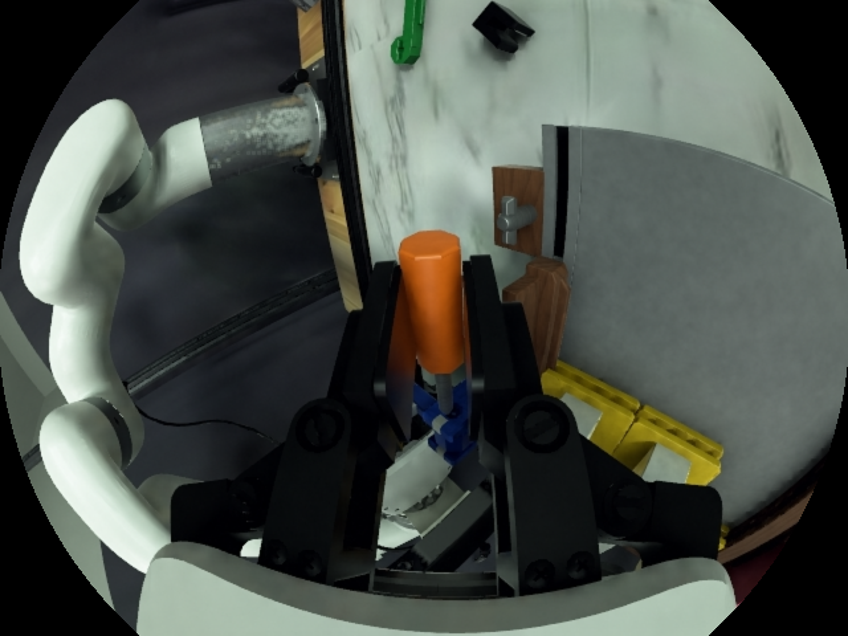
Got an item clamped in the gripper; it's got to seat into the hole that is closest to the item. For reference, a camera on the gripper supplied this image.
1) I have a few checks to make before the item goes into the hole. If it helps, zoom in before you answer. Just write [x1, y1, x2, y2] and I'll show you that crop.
[380, 340, 520, 480]
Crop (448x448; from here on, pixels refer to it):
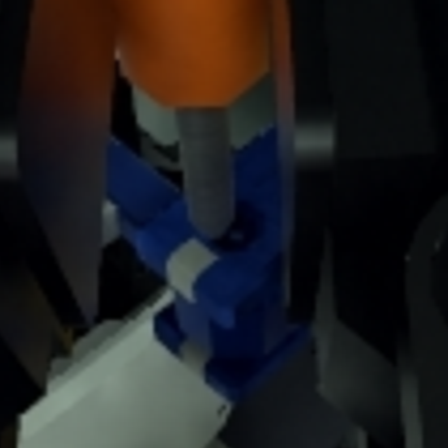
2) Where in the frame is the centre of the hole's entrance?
(232, 226)
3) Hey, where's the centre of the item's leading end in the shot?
(213, 229)
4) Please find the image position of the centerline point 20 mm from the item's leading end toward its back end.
(204, 142)
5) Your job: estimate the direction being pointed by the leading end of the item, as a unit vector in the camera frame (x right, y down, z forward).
[0.11, 0.75, 0.65]
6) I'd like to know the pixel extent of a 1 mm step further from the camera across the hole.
5.8
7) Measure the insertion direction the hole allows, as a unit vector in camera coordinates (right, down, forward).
[0.11, 0.82, 0.56]
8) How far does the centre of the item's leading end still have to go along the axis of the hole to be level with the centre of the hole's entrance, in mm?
2 mm
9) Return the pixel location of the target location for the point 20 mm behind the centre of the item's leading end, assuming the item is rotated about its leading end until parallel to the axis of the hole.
(204, 127)
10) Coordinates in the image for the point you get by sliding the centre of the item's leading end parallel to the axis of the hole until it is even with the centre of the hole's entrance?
(213, 238)
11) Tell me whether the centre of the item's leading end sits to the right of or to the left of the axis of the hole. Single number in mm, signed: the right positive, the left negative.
-3
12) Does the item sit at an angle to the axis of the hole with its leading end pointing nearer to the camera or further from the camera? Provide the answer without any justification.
Further
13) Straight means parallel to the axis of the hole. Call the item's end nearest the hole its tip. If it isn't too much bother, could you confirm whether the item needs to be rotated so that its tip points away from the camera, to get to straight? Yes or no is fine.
No
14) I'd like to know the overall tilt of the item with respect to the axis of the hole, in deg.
6
